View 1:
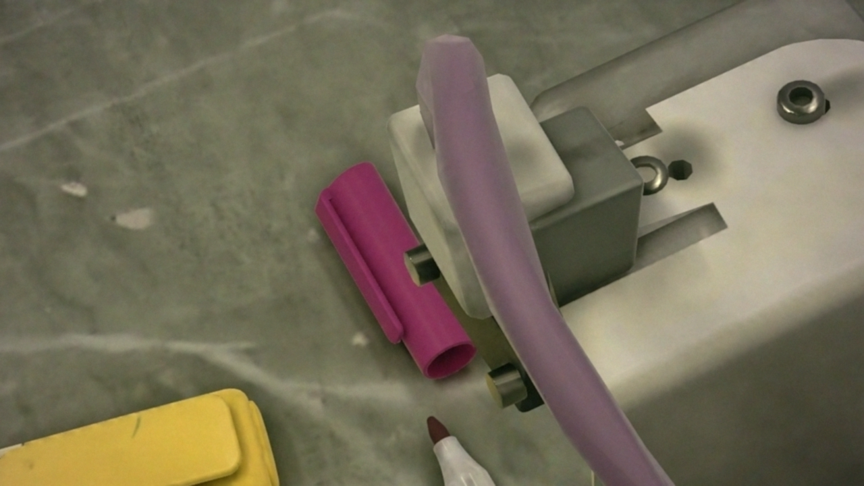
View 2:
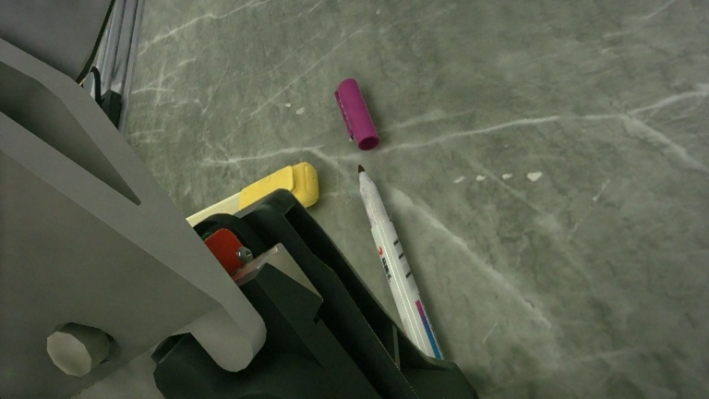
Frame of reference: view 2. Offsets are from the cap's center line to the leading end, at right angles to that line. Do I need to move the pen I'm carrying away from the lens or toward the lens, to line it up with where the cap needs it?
I need to move it toward the lens.
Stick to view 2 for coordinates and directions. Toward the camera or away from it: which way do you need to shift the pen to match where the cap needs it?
Toward
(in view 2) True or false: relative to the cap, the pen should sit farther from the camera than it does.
False
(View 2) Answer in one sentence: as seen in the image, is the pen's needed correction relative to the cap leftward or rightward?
Its needed correction is rightward.
